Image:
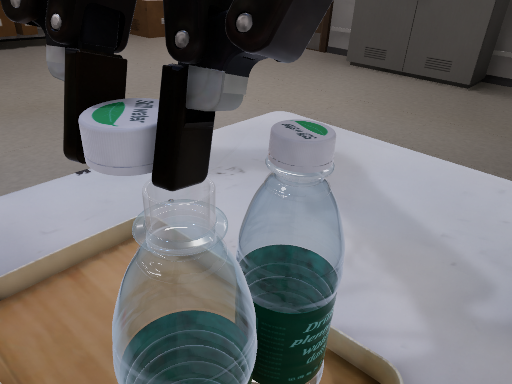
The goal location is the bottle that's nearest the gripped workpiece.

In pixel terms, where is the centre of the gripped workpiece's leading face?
(136,154)

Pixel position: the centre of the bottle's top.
(179,186)

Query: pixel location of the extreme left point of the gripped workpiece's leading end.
(86,158)

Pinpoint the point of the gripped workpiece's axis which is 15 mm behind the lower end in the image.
(129,112)

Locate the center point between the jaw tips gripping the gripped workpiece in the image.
(135,171)

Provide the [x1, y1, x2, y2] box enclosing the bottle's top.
[141, 170, 215, 205]

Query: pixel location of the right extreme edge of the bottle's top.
(215,183)

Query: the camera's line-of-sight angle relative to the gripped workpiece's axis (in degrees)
66°

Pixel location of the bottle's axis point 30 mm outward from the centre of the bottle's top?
(175,102)

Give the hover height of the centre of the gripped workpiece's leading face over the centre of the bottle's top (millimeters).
10 mm

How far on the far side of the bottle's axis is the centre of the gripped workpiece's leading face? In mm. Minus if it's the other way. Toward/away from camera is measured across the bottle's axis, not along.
+8

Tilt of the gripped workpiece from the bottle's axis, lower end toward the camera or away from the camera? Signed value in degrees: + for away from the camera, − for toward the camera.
+1
